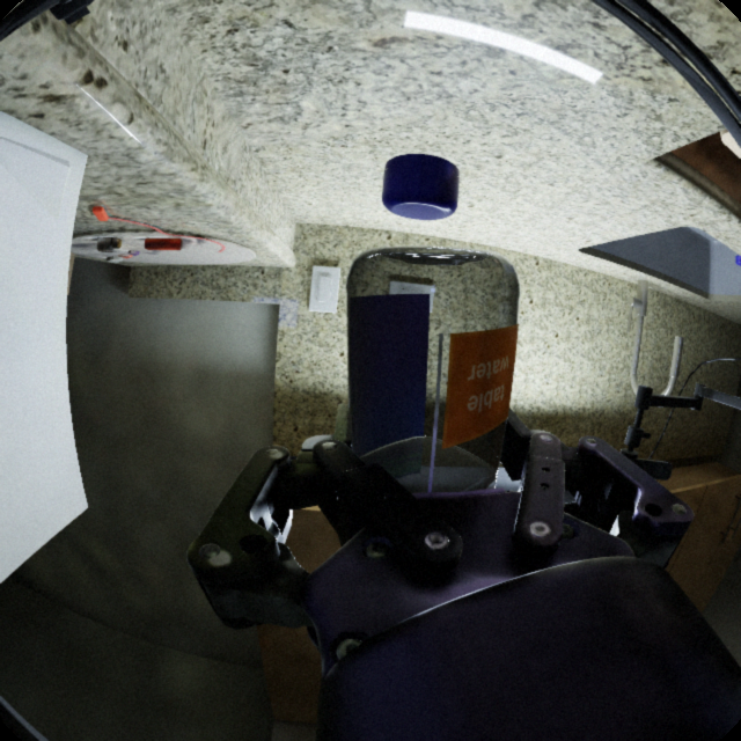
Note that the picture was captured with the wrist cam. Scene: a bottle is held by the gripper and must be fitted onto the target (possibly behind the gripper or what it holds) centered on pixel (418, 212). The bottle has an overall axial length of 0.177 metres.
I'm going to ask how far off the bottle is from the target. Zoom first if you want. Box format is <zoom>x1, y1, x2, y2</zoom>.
<zoom>270, 170, 640, 540</zoom>
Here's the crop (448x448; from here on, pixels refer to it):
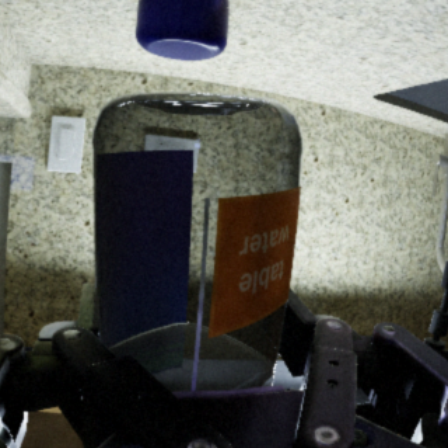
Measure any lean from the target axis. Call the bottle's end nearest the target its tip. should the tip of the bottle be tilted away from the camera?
yes
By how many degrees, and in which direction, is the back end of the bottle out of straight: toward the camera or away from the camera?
9°, away from the camera
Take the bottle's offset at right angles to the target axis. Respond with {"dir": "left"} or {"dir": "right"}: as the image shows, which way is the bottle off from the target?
{"dir": "right"}
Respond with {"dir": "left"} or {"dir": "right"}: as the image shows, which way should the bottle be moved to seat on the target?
{"dir": "left"}
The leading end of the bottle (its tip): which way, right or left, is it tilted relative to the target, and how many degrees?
Left, 4°
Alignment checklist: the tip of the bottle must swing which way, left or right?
right
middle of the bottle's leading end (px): [199, 96]
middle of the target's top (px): [180, 51]
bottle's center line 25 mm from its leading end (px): [197, 172]
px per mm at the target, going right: 3.0
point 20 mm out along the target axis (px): [175, 108]
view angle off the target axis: 73°
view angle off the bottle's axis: 87°
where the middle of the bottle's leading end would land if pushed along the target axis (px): [202, 53]
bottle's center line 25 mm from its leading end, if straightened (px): [192, 172]
